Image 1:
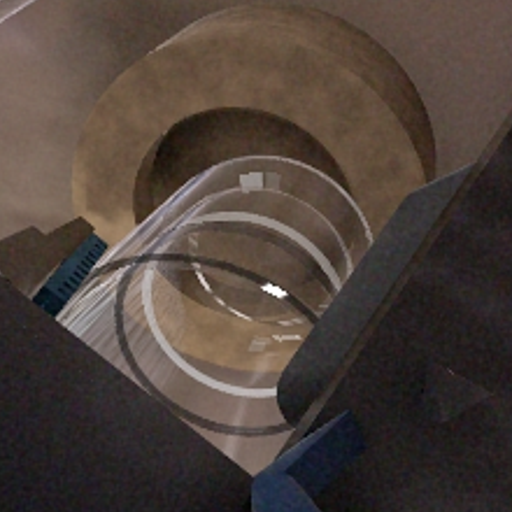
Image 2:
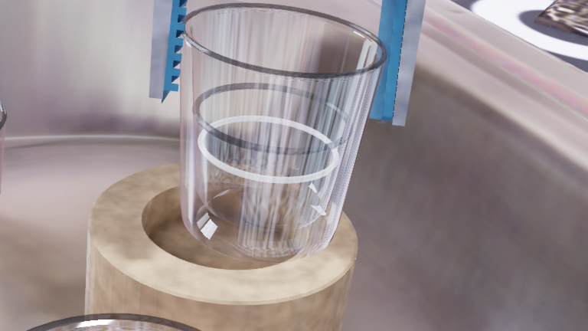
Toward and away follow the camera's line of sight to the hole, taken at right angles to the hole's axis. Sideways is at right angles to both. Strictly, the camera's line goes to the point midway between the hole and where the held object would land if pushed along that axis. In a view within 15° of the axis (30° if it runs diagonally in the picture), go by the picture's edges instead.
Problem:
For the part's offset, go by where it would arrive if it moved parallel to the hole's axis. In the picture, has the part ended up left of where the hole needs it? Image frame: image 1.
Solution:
No

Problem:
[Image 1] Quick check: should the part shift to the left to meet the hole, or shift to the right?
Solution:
It should shift to the left.

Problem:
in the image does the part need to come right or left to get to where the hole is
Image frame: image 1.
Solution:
left

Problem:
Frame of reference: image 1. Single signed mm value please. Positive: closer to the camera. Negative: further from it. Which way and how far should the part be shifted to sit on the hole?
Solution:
3
